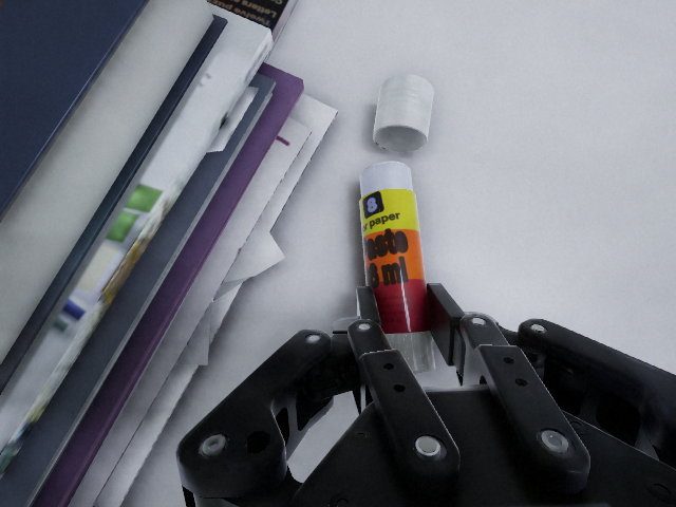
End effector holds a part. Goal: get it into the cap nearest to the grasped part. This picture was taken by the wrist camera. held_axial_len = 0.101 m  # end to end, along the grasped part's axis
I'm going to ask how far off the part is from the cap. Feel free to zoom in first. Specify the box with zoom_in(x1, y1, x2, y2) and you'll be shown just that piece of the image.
zoom_in(230, 50, 540, 360)
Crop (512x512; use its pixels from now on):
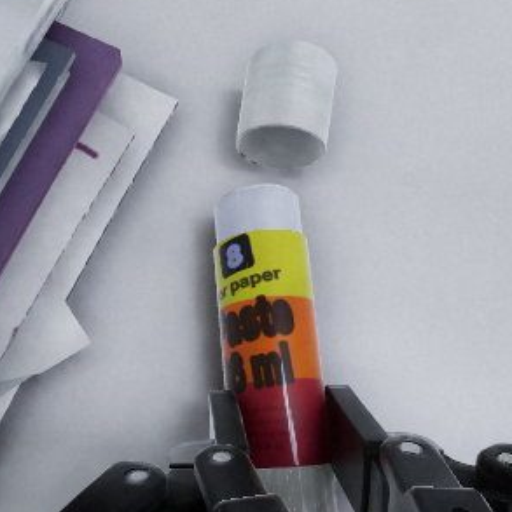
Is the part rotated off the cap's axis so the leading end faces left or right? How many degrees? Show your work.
Leading end at [255, 199]
50 mm back along its center line: [270, 352]
If it were straight, that would be at [232, 351]
The difference has a component of 37.3 px right
At about 3.3 px/mm, that's 37.3 / 3.3 = 11.3 mm
Its tail end leans asin(11.3 / 50) = 13° that way, so its leading end points left
Answer: Left, 13°
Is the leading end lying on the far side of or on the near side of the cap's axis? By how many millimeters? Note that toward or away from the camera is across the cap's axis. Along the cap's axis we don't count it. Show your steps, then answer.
Leading end at [255, 199], cap at [280, 148]
Gap along the axis ≈ 18.0 mm
Pushed straight in, it lands at [262, 148]
Its miss has a component of 1.7 px to the far side
Scale that way ≈ 1.55 px/mm
Offset = 1.7 / 1.55 = 1.1 mm
Answer: Far side, 1.1 mm
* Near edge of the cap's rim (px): [284, 126]
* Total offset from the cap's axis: 5.6 mm
